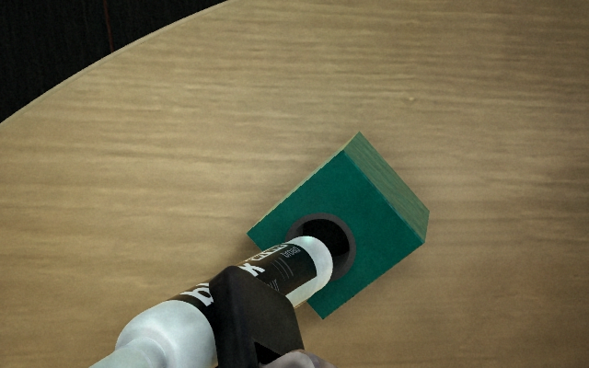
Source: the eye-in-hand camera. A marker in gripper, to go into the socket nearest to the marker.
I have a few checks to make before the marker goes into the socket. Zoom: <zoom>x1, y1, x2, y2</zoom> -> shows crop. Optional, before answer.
<zoom>230, 200, 380, 350</zoom>
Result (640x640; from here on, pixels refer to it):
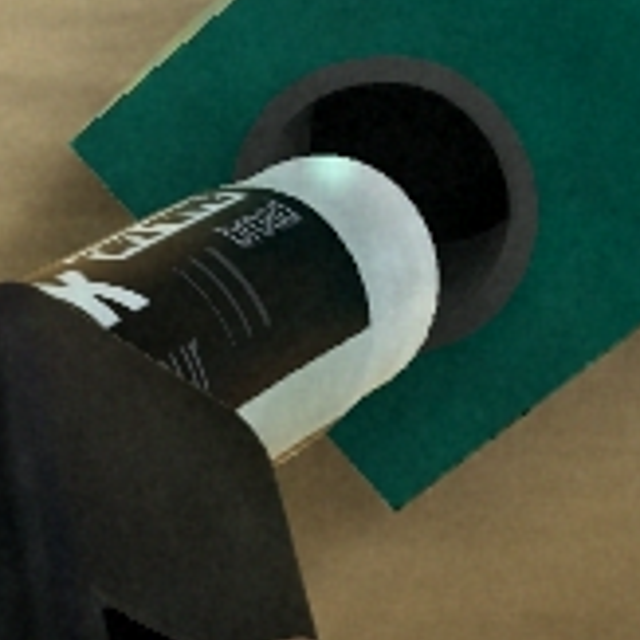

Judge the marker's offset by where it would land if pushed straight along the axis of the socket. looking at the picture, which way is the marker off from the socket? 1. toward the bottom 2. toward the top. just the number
1

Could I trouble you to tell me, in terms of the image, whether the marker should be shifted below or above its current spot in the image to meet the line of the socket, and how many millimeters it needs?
Above, 2.2 mm

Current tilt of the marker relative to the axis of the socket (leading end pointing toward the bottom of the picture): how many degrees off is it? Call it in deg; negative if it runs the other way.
9

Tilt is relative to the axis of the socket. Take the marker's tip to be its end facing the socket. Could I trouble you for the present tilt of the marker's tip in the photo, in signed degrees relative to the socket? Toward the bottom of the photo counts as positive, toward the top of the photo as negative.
+9°

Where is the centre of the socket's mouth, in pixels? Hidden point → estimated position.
(378, 203)

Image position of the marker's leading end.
(320, 273)

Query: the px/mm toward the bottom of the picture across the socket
12.3

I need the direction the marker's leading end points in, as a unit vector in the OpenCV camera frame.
[0.33, -0.07, 0.94]

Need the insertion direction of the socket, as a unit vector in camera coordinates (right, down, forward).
[0.24, -0.24, 0.94]

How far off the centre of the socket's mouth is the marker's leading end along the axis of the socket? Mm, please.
9.8 mm

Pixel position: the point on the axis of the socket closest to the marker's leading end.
(351, 247)

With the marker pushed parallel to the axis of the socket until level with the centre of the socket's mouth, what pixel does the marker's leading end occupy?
(348, 228)
